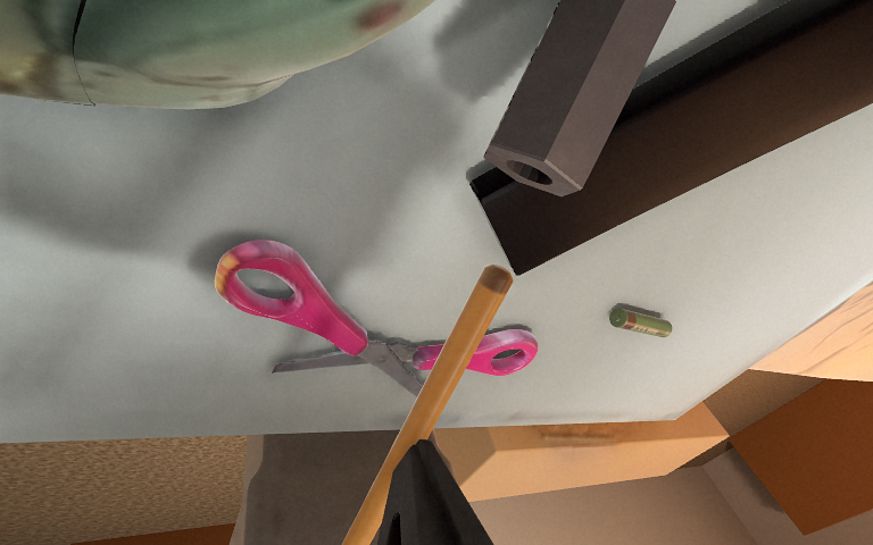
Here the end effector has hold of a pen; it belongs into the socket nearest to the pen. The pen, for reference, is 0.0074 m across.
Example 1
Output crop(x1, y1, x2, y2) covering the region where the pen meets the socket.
crop(290, 70, 630, 410)
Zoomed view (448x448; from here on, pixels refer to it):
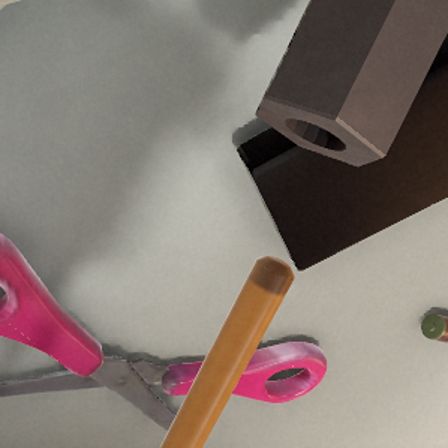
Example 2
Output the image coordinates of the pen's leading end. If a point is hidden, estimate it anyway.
[278, 261]
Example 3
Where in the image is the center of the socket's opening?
[315, 135]
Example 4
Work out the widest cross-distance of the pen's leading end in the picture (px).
43 px
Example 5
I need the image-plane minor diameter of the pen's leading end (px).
10 px
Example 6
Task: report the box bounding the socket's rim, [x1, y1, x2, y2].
[284, 118, 346, 151]
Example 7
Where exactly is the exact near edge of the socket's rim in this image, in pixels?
[318, 126]
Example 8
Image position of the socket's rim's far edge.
[311, 143]
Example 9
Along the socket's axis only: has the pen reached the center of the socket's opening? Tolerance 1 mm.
No
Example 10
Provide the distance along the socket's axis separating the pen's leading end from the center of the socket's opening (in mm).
22.0 mm
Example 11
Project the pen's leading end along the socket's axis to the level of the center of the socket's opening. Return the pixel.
[335, 148]
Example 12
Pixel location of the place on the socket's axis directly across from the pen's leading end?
[257, 251]
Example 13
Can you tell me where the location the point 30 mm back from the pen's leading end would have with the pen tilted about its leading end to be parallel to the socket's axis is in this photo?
[203, 412]
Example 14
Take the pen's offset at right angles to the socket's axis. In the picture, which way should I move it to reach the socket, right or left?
left
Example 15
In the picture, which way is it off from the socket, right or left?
right
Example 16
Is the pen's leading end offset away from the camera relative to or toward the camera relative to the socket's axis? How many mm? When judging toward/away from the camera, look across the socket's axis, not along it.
Away, 2.0 mm
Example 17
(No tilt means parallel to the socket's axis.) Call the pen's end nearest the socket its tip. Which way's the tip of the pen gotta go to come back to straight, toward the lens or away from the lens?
Away
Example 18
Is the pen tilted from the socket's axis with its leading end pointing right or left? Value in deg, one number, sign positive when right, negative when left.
1
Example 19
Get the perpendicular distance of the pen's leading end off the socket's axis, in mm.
4.6 mm
